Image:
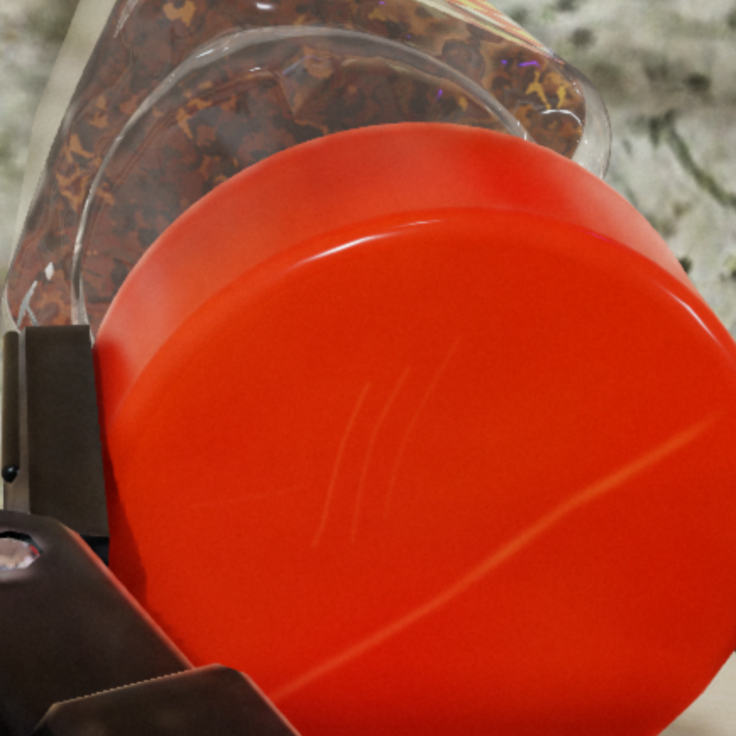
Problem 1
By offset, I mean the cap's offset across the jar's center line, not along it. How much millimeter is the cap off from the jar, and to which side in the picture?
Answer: 2.3 mm to the right
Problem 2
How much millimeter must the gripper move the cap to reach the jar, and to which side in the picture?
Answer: 2.3 mm to the left
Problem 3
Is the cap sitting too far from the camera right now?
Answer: Yes
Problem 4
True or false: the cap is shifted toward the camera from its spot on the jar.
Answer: False
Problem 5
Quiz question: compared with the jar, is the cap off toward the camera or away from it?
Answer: Away from it
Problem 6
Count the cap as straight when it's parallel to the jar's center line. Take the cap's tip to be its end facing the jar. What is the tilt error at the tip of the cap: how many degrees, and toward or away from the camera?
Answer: 5° toward the camera
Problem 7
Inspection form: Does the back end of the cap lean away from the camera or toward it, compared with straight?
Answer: The back end leans 5° away from the camera.
